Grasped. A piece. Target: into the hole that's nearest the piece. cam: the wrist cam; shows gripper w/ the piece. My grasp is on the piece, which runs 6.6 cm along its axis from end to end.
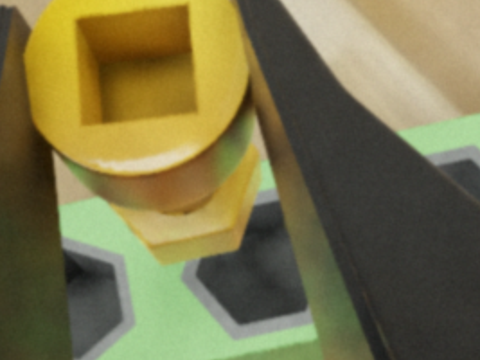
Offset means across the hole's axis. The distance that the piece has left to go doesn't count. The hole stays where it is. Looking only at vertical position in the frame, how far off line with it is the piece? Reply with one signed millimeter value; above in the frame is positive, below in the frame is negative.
+3.2 mm
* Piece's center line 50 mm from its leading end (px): x=152, y=107
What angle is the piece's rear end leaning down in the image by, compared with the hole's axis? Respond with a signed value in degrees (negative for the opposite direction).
2
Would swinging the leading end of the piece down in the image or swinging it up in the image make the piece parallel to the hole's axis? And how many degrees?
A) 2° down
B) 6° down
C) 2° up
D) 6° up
A
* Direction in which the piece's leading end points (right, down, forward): [0.08, 0.25, 0.96]
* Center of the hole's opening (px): x=260, y=261
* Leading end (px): x=187, y=194
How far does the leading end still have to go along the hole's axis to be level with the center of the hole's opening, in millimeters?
Can't tell exactly when looking along the axis: probably 35 to 59 mm. A side view would settle it.
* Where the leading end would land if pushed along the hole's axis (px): x=208, y=249
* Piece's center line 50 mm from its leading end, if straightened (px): x=147, y=93
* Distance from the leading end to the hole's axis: 12.3 mm
